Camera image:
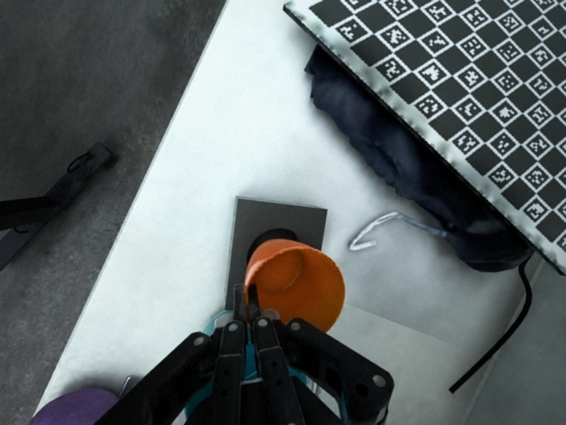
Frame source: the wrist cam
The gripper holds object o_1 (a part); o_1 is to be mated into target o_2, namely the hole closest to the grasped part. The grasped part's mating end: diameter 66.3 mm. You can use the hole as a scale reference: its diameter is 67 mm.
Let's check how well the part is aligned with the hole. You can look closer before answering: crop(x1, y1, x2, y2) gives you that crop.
crop(160, 180, 310, 330)
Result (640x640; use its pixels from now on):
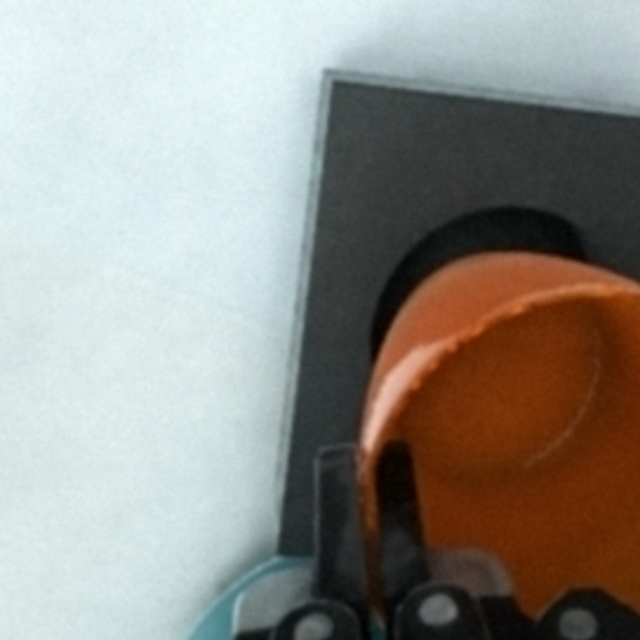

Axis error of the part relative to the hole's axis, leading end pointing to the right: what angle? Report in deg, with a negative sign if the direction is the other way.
0

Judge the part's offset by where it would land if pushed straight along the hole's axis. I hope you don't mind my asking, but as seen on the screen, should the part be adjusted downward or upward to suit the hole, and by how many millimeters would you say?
Upward, 1.8 mm
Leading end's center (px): [491, 354]
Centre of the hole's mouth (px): [504, 338]
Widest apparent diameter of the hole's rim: 271 px
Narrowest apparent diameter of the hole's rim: 248 px
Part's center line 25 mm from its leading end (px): [514, 393]
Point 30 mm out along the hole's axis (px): [535, 381]
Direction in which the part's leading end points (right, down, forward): [-0.24, -0.14, 0.96]
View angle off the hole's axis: 23°
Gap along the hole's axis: 6.1 mm
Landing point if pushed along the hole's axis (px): [485, 346]
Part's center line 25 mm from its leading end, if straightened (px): [515, 393]
